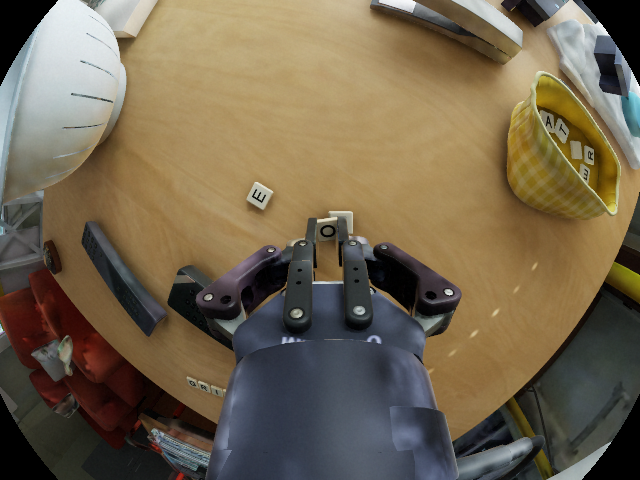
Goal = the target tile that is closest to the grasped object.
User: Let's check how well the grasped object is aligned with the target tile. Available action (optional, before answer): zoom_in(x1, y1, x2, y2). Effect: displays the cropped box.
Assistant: zoom_in(280, 180, 380, 280)
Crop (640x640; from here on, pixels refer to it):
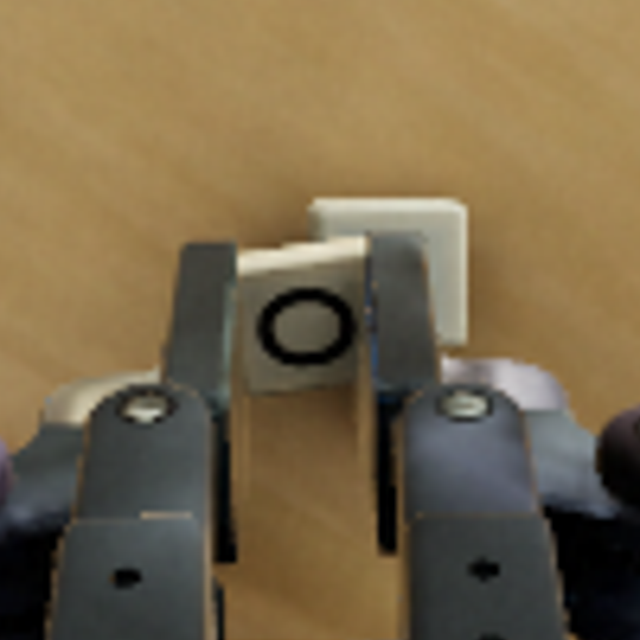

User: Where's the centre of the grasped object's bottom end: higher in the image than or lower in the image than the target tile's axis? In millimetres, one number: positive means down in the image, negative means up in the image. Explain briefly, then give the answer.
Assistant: Leading end at (306, 311), target tile at (392, 278)
Gap along the axis ≈ 7.8 mm
Pushed straight on, it lands at (310, 297)
Its miss has a component of 21.4 px down in the image
Scale that way ≈ 7.74 px/mm
Offset = 21.4 / 7.74 = 2.8 mm
Final answer: +2.8

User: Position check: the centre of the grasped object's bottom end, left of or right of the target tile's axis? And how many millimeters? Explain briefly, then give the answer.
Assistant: Leading end at (306, 311), target tile at (392, 278)
Gap along the axis ≈ 7.8 mm
Pushed straight on, it lands at (310, 297)
Its miss has a component of 81.0 px left
Scale that way ≈ 7.91 px/mm
Offset = 81.0 / 7.91 = 10.2 mm
Final answer: 10.2 mm left

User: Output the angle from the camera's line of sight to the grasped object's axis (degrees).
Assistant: 29

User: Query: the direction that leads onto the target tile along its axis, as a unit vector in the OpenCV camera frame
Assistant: [0.11, -0.26, 0.96]

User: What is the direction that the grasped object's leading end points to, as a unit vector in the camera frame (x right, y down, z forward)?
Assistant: [0.02, -0.53, 0.85]

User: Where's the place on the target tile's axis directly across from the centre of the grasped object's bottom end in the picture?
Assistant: (390, 291)
